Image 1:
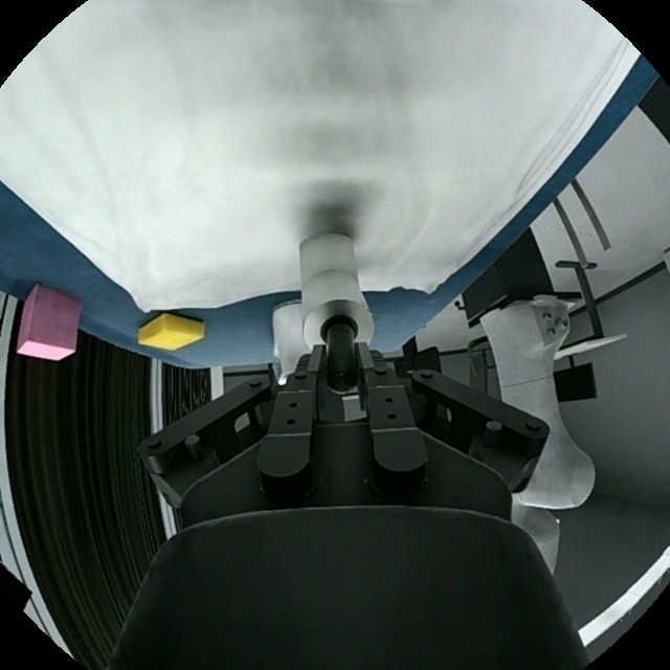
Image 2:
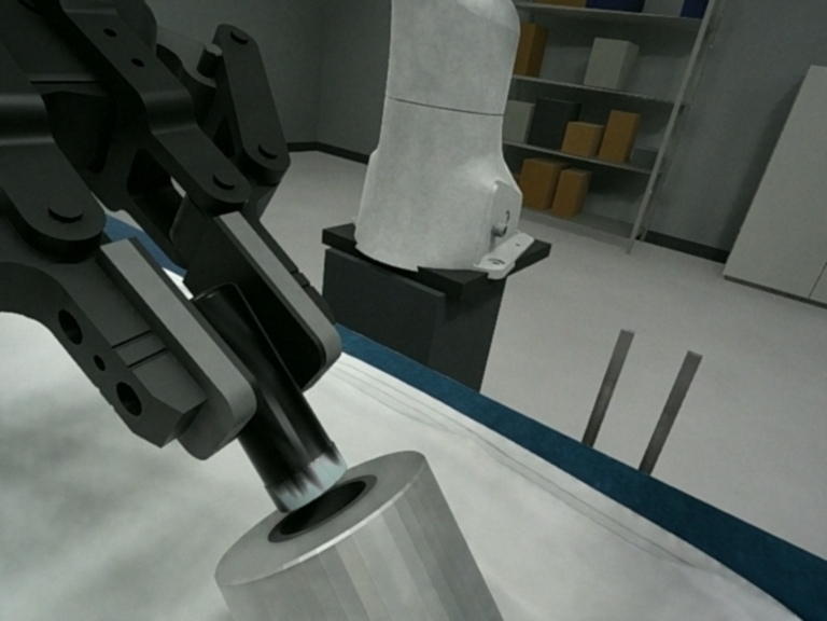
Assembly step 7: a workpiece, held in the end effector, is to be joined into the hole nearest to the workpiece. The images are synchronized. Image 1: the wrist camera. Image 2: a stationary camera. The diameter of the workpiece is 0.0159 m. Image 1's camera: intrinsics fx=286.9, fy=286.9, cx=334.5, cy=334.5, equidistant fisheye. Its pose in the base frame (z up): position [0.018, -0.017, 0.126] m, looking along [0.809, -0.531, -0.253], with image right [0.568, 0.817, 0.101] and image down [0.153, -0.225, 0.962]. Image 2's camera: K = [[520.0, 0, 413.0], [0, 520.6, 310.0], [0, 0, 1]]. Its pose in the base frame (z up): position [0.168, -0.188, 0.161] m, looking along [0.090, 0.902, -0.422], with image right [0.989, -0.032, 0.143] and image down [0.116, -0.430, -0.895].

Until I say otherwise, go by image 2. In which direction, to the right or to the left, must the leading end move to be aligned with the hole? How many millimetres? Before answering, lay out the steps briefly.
Leading end at (313, 488), hole at (323, 506)
Gap along the axis ≈ 4.1 mm
Pushed straight in, it lands at (322, 506)
Its miss has a component of 0.7 px to the left
Scale that way ≈ 5.18 px/mm
Offset = 0.7 / 5.18 = 0.1 mm
Answer: Right, 0.1 mm

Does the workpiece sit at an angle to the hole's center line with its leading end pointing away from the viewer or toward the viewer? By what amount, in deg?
Away, 3°

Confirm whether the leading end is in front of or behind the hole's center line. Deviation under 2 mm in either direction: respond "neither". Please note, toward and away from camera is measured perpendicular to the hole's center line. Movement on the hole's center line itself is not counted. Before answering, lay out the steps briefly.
Image 2: leading end at (313, 488), hole at (323, 506)
Image 1: leading end at (340, 334), hole at (339, 331)
Let g be the gap along the axis, d the offset away from image 2's camera, and s the offset to the right in image 2
s ≈ -0.1 mm
In image 2 it looks 4.1 mm out along the axis: 0.97 g + 0.23 d = 4.1
In image 1 it looks 1.8 mm out along the axis: 0.54 g - 0.62 d + 0.56 s = 1.8
Solving: g = 4.1 mm, d = 0.6 mm
Answer: neither

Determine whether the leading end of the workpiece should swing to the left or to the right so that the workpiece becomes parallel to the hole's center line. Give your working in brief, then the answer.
Leading end at (313, 488)
30 mm back along its center line: (238, 361)
If it were straight, that would be at (250, 355)
The difference has a component of 13.7 px to the left
At about 5.21 px/mm, that's 13.7 / 5.21 = 2.6 mm
Its rear end leans asin(2.6 / 30) = 5° that way, so its leading end points to the right
Answer: Left
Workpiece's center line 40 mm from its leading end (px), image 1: (342, 377)
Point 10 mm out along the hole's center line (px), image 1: (341, 340)
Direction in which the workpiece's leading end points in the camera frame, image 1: [-0.01, -0.54, 0.84]
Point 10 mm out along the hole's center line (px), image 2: (302, 461)
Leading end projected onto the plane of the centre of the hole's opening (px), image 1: (339, 331)

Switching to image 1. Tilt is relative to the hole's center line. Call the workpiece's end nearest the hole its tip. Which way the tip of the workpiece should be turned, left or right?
It should be turned to the left.

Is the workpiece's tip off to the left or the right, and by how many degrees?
The right, 6°
